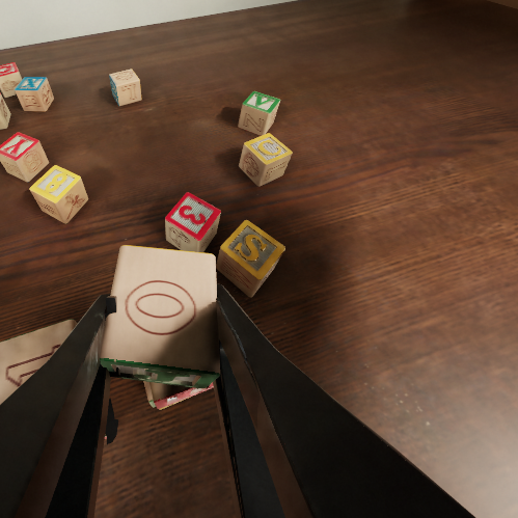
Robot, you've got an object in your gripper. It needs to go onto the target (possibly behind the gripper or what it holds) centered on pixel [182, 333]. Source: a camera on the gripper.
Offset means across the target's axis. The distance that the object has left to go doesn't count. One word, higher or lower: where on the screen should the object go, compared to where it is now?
lower
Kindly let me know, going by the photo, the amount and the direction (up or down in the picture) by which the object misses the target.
Up, 1.0 mm
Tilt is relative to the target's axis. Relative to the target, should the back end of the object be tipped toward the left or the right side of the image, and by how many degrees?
Toward the left side, 3 degrees
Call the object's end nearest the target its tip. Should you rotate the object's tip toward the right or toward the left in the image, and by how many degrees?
Toward the right, 3°
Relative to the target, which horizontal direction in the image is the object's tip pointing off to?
Left
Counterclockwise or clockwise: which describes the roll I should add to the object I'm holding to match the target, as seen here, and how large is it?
Counterclockwise, 22°.
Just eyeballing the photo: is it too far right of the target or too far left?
It's too far left.
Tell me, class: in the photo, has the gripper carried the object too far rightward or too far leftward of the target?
It has carried it too far leftward.
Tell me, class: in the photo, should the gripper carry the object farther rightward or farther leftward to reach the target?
It should carry it farther rightward.
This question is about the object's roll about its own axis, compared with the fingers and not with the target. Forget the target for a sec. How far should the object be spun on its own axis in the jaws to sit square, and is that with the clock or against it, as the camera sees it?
8 degrees against the clock
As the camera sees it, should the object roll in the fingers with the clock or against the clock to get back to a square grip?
against the clock
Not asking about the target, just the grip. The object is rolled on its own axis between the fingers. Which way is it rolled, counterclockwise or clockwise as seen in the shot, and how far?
Clockwise, 8°
